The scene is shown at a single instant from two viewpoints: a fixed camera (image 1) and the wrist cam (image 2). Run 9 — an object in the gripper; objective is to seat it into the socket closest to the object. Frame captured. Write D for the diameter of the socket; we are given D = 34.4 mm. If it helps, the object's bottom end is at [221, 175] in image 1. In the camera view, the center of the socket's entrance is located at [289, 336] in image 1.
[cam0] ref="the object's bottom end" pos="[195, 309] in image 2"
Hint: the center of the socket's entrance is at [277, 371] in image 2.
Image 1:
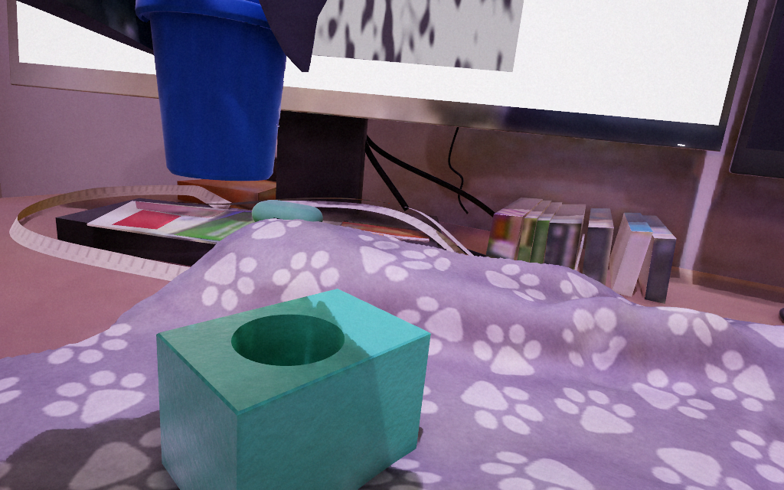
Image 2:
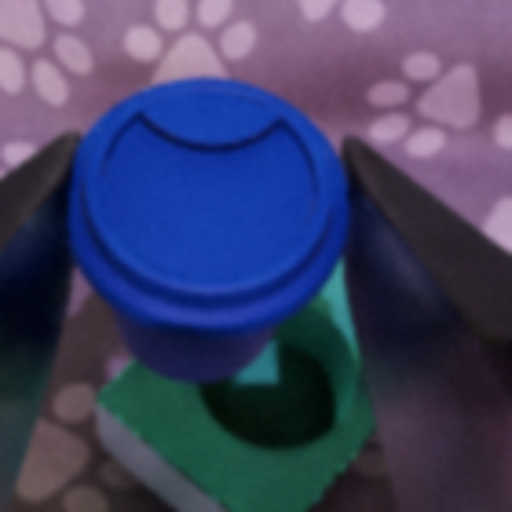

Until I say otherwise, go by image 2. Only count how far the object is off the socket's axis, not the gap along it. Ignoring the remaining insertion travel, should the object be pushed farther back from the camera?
Yes.

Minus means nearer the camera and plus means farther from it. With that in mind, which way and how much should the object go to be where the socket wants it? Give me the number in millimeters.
+9.1 mm

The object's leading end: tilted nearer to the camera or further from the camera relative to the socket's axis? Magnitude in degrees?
nearer, 1 degree

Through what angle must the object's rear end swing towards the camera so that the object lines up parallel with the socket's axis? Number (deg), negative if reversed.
1

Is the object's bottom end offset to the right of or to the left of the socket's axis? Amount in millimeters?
left, 17.7 mm

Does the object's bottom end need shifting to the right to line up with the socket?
yes
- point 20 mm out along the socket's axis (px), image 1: [292, 276]
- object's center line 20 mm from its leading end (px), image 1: [222, 99]
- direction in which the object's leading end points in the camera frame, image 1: [-0.10, 0.97, 0.24]
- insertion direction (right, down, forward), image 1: [-0.09, 0.96, 0.25]
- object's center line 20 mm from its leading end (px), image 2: [200, 259]
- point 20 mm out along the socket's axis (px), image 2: [288, 341]
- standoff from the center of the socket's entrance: 48.9 mm
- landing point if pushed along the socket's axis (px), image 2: [186, 391]
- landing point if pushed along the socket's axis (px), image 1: [222, 336]
